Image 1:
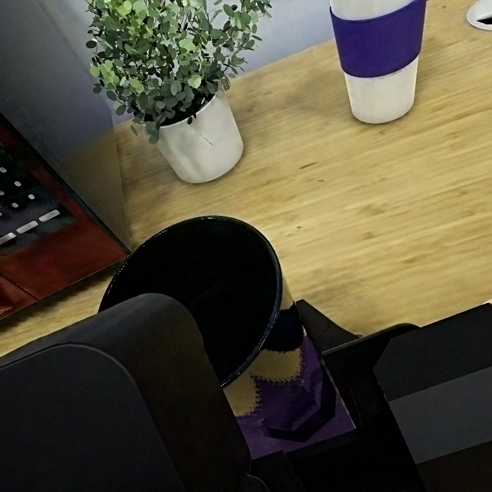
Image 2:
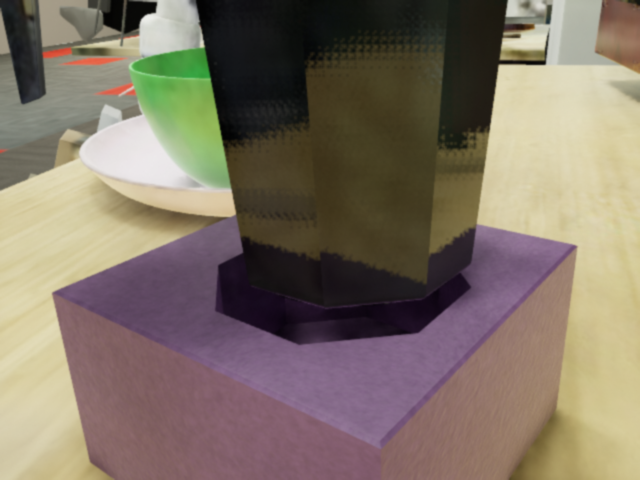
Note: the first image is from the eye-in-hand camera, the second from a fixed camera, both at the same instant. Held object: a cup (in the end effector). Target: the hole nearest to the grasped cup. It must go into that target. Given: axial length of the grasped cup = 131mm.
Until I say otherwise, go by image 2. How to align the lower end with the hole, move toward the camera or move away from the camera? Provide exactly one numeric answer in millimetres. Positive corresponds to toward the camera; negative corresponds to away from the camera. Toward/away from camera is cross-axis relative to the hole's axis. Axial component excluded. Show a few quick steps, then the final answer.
Image 2: lower end at [354, 262], hole at [338, 275]
Image 1: lower end at [282, 386], hole at [290, 390]
Let g be the gap along the axis, d the offset away from image 2's camera, and s the offset to the right in image 2
s ≈ 3.9 mm
In image 2 it looks 3.0 mm out along the axis: 0.9 g + 0.44 d - 0.01 s = 3.0
In image 1 it looks -2.0 mm across the axis (right is positive): -0.98 d + 0.18 s = -2.0
Solving: g = 2.0 mm, d = 2.8 mm
Answer: 2.8

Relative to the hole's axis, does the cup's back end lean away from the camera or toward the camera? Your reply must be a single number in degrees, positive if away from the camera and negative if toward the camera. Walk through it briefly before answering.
If it were straight, the cup would be seen about 65° from end-on
It's seen about 68° from end-on
Its back end leans 68 - 65 = 3° away from the camera, so its lower end points toward the camera
Answer: 3

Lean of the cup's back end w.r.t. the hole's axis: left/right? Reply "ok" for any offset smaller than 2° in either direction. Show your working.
Lower end at [354, 262]
50 mm back along its center line: [347, 41]
If it were straight, that would be at [350, 42]
The difference has a component of 3.1 px left
At about 4.81 px/mm, that's 3.1 / 4.81 = 0.6 mm
Its back end leans asin(0.6 / 50) = 1° that way, so its lower end points right
Answer: ok
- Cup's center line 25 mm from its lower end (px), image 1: [270, 375]
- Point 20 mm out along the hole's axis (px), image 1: [282, 381]
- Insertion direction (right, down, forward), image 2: [0.04, 0.92, 0.39]
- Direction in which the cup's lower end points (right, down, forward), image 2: [0.05, 0.94, 0.33]
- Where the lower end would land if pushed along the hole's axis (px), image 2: [354, 270]
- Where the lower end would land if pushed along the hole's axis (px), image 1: [283, 387]
